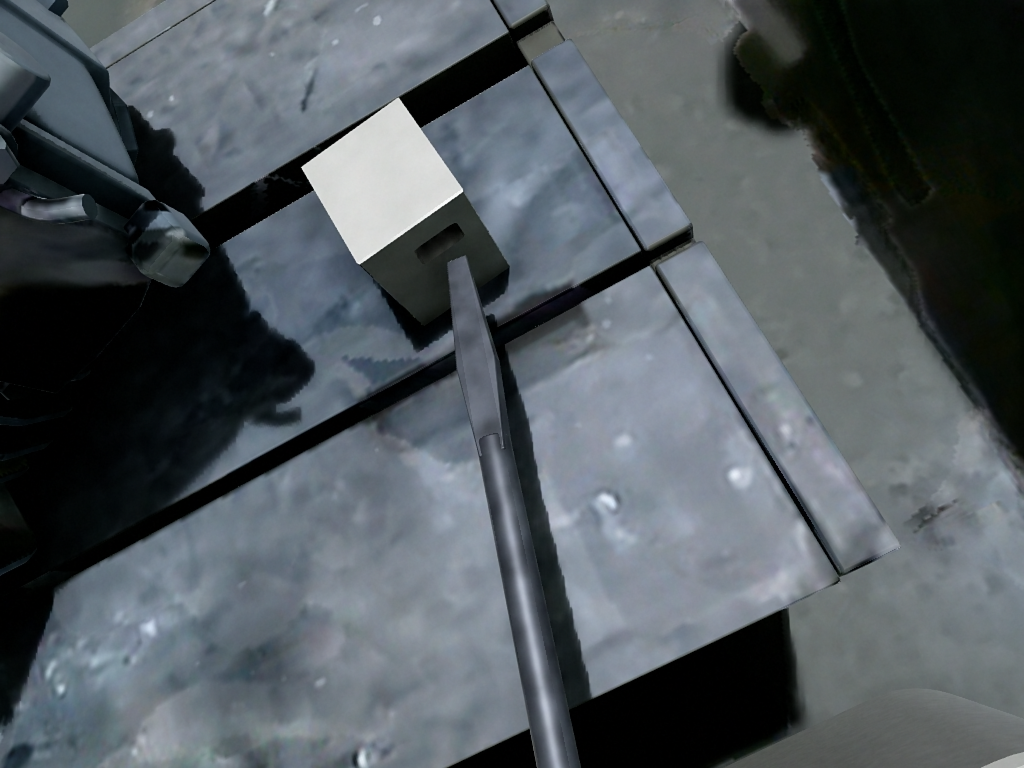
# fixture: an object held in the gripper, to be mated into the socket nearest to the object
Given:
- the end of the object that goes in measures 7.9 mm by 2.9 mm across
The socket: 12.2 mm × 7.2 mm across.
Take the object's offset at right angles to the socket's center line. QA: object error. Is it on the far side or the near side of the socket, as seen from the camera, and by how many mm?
Far side, 3 mm

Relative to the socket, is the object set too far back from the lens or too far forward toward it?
Too far back from the lens, 3 mm.

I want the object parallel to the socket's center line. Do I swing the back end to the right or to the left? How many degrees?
Right, 16.9 degrees

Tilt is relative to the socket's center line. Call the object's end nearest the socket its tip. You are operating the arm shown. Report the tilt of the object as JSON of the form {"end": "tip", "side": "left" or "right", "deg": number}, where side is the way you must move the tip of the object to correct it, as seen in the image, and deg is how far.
{"end": "tip", "side": "left", "deg": 16.9}

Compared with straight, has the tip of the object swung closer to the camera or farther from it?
farther

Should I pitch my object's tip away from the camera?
No.

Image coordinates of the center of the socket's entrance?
[439, 243]

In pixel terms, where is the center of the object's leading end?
[456, 259]

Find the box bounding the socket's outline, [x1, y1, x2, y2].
[411, 221, 466, 265]

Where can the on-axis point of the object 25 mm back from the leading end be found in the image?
[474, 346]

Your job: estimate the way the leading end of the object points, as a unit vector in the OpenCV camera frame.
[-0.19, -0.84, 0.50]

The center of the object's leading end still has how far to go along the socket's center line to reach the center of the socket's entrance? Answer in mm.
4 mm

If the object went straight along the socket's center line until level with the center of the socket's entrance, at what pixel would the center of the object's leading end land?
[448, 246]
